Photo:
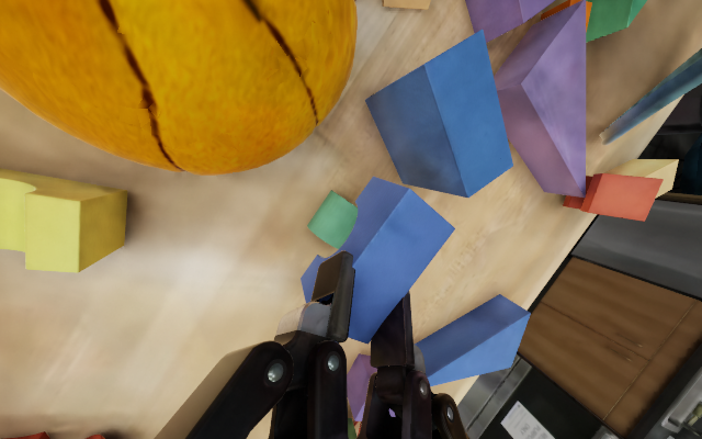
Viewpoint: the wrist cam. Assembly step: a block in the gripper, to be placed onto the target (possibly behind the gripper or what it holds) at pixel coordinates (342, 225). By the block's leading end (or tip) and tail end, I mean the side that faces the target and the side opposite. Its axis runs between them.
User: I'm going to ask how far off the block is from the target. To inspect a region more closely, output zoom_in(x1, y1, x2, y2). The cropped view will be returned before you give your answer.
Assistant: zoom_in(280, 130, 460, 310)
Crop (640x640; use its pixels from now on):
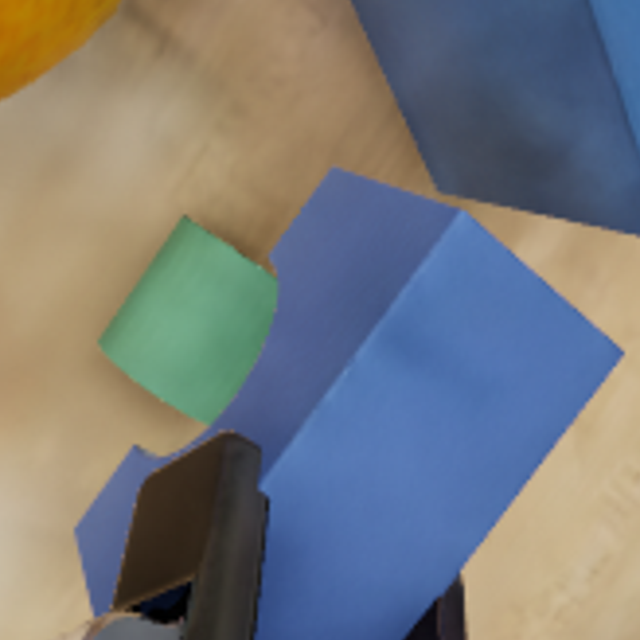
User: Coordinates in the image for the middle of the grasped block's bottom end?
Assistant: (279, 399)
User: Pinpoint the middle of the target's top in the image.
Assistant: (224, 342)
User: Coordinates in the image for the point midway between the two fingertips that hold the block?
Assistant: (307, 512)
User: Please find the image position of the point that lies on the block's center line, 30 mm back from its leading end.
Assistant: (354, 484)
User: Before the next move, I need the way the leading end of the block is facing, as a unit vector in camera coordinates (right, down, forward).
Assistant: [-0.33, -0.31, 0.89]
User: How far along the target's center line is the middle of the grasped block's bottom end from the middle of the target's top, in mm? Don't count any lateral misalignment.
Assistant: 34.4 mm
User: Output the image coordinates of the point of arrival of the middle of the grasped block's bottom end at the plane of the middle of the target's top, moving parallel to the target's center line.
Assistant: (225, 343)
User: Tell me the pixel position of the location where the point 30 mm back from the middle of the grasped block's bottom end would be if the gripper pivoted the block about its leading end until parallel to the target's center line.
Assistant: (351, 474)
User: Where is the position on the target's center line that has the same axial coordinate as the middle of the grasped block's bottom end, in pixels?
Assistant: (279, 399)
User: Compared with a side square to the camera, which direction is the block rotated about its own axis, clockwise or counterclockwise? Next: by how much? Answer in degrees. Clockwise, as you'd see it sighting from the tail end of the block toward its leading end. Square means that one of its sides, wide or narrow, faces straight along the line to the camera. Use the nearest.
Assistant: Counterclockwise, 15 deg
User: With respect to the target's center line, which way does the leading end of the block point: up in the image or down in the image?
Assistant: Up
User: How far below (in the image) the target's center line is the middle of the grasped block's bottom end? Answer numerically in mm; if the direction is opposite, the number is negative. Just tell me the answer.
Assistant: 0.1
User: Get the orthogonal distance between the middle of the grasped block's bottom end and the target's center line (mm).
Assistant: 0.1 mm
